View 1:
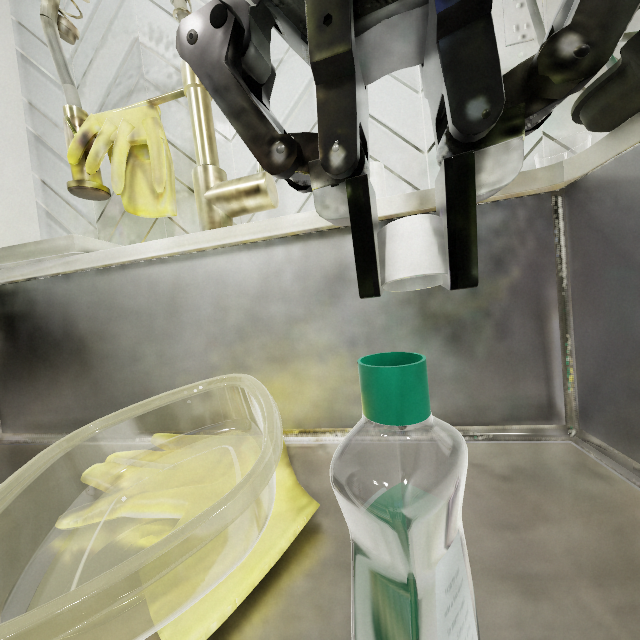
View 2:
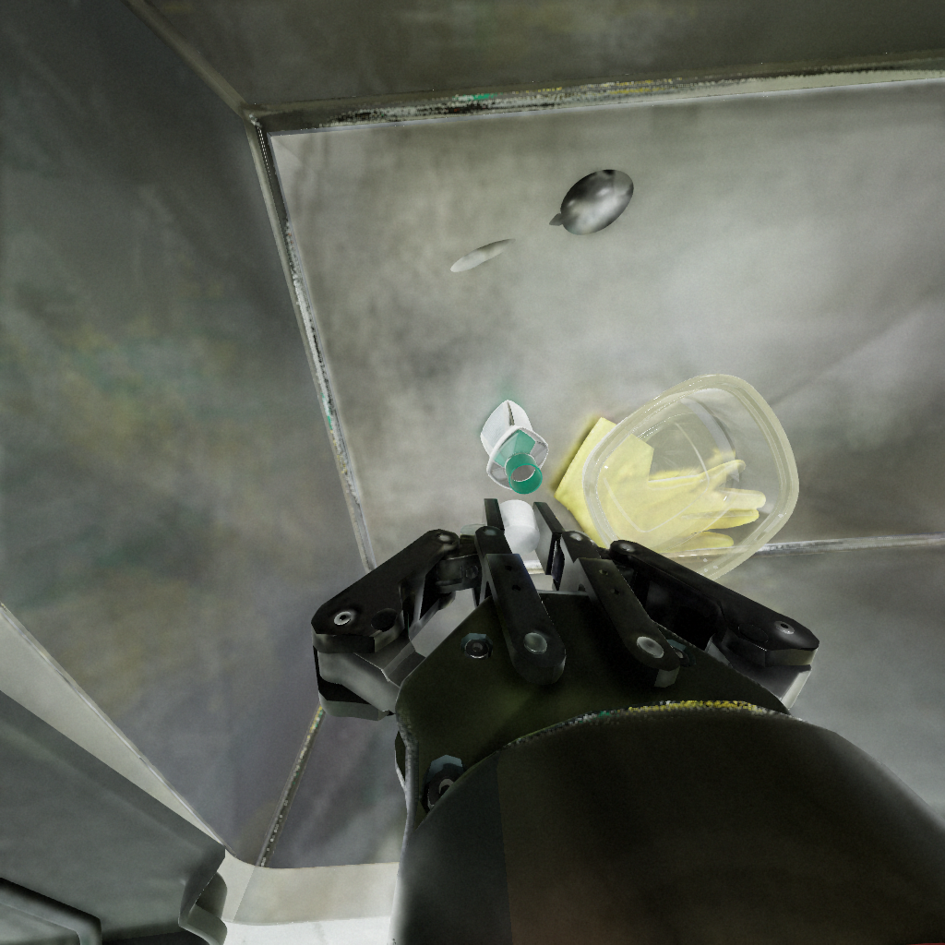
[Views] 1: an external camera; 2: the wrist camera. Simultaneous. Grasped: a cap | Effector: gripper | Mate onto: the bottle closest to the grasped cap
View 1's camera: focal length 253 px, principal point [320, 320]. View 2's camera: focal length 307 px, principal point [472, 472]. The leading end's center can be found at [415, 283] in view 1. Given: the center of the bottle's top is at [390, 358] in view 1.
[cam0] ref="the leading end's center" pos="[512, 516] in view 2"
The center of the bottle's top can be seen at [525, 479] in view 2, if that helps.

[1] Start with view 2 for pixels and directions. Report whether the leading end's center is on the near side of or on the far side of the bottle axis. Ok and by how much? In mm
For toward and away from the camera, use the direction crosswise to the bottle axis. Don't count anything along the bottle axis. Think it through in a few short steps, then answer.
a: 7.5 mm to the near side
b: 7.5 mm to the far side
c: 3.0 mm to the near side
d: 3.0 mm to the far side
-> View 2: leading end at [512, 516], bottle at [525, 479]
View 1: leading end at [415, 283], bottle at [390, 358]
Let g be the gap along the axis, d the offset away from view 2's camera, and s the offset to the right in view 2
s ≈ -13.6 mm
In view 2 it looks 15.9 mm out along the axis: 0.46 g + 0.89 d + 0.07 s = 15.9
In view 1 it looks 24.2 mm out along the axis: 0.97 g + 0.21 d - 0.08 s = 24.2
Solving: g = 22.2 mm, d = 7.5 mm
Answer: b
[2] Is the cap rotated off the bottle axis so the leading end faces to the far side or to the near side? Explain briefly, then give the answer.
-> If it were straight, the cap would be seen about 33° from end-on
It's seen about 42° from end-on
Its tail end leans 42 - 33 = 9° to the far side, so its leading end points to the near side
Answer: near side
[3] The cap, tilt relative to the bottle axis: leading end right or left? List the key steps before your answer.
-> Leading end at [512, 516]
10 mm back along its center line: [515, 529]
If it were straight, that would be at [515, 526]
The difference has a component of 1.0 px left
At about 1.94 px/mm, that's 1.0 / 1.94 = 0.5 mm
Its tail end leans asin(0.5 / 10) = 3° that way, so its leading end points right
Answer: right
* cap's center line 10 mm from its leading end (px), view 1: [411, 255]
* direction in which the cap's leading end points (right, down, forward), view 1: [0.07, 0.99, -0.11]
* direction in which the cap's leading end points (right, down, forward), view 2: [-0.03, -0.55, 0.83]
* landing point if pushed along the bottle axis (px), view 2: [507, 496]
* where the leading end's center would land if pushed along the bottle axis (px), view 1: [420, 349]
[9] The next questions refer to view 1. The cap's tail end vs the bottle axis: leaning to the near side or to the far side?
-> far side
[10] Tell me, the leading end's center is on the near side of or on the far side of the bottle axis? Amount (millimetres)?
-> far side, 12.2 mm
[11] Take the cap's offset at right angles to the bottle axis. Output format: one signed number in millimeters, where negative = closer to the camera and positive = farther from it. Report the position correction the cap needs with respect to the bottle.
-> -12.2
